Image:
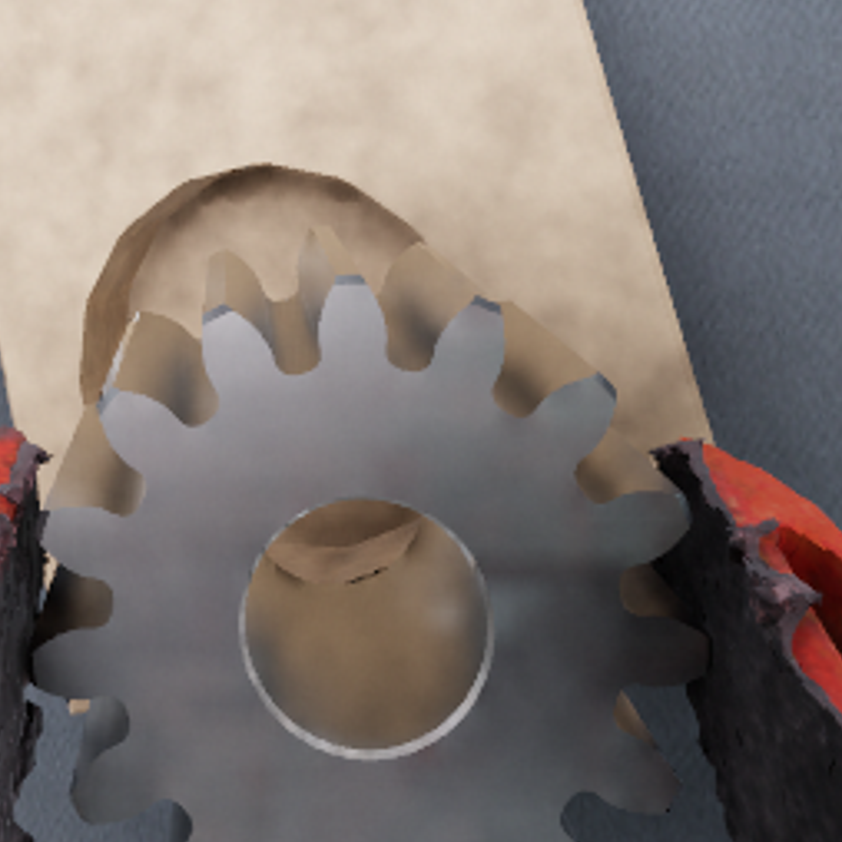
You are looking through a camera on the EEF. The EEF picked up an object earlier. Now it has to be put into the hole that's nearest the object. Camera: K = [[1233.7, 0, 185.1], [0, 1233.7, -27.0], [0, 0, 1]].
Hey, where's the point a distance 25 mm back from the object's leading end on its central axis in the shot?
(365, 624)
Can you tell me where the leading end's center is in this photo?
(332, 488)
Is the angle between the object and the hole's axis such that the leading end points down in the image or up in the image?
up
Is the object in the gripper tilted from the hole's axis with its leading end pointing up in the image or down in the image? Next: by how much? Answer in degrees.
up, 2.1°
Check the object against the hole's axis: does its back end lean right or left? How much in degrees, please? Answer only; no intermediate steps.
right, 16.7°
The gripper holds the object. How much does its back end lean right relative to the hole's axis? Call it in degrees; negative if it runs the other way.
16.7
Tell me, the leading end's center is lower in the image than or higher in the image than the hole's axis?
lower
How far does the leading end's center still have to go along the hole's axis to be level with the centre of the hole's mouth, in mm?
26.6 mm
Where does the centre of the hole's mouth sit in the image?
(269, 373)
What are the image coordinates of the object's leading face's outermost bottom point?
(334, 759)
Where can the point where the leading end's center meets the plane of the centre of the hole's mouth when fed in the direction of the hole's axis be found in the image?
(386, 414)
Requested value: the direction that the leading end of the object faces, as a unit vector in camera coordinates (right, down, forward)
[0.03, 0.08, 1.00]
